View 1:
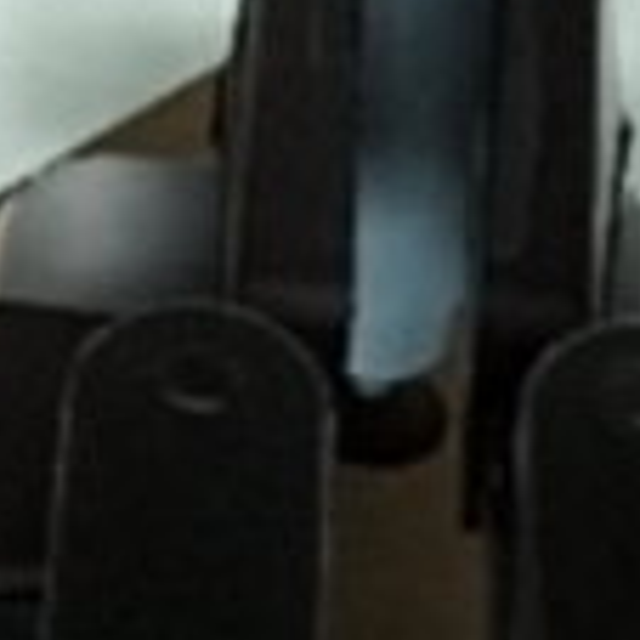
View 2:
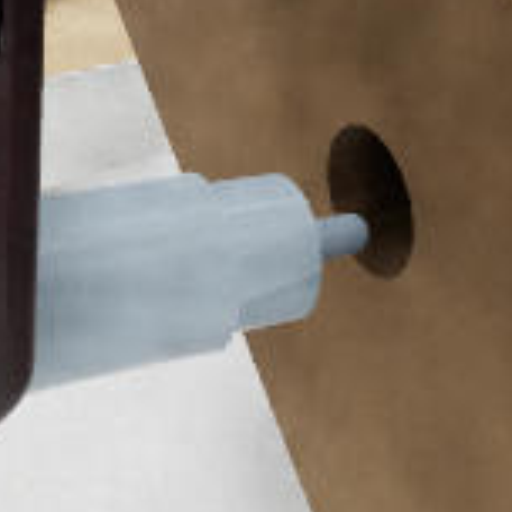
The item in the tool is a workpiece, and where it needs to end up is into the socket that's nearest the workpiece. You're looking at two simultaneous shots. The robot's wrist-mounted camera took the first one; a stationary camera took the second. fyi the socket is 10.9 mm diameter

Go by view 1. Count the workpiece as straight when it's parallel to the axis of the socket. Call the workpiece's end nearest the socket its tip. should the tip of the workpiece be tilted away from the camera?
no

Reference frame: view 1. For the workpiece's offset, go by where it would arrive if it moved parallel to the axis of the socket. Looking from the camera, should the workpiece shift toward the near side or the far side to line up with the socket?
Near side

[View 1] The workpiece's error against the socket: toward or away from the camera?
Away
